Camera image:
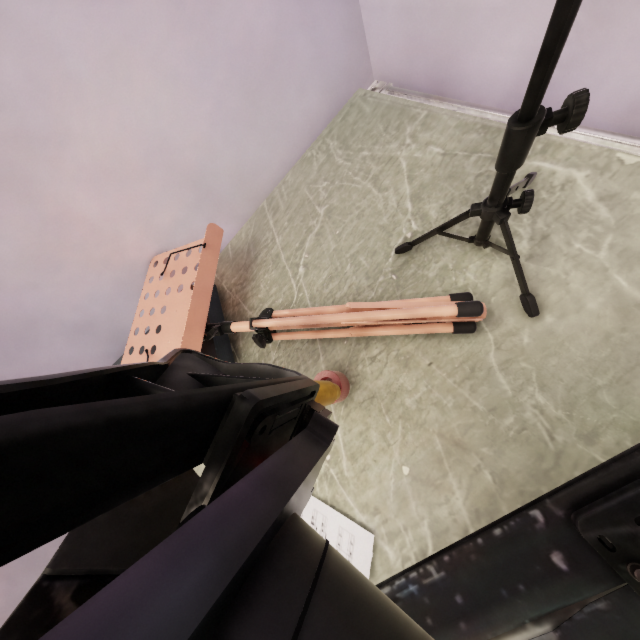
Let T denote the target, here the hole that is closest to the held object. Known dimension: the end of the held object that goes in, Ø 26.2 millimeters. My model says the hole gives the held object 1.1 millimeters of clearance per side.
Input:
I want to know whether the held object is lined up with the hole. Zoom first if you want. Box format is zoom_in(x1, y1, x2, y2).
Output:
zoom_in(310, 350, 410, 450)
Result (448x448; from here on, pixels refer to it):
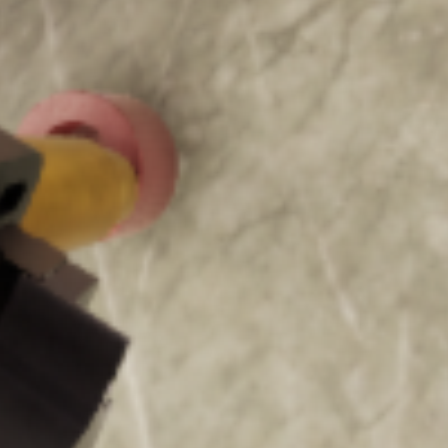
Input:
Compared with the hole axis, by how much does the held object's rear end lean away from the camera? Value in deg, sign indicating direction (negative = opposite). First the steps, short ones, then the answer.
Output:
Leading end at (104, 187)
30 mm back along its center line: (61, 193)
If it were straight, that would be at (62, 193)
The difference has a component of 0.8 px farther from the camera
At about 3.11 px/mm, that's 0.8 / 3.11 = 0.3 mm
Its rear end leans asin(0.3 / 30) = 1° that way, so its leading end points closer to the camera
Answer: 1
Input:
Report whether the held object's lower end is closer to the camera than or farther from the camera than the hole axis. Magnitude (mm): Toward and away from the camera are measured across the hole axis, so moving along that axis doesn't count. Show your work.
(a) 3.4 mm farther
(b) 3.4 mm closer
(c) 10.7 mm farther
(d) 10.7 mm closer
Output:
Leading end at (104, 187), hole at (72, 166)
Gap along the axis ≈ 0.7 mm
Pushed straight in, it lands at (105, 187)
Its miss has a component of 30.3 px closer to the camera
Scale that way ≈ 2.83 px/mm
Offset = 30.3 / 2.83 = 10.7 mm
Answer: d
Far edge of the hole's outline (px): (34, 170)
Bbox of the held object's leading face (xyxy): [71, 148, 139, 227]
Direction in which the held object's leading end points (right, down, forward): [0.47, 0.25, 0.85]
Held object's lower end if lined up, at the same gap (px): (72, 166)
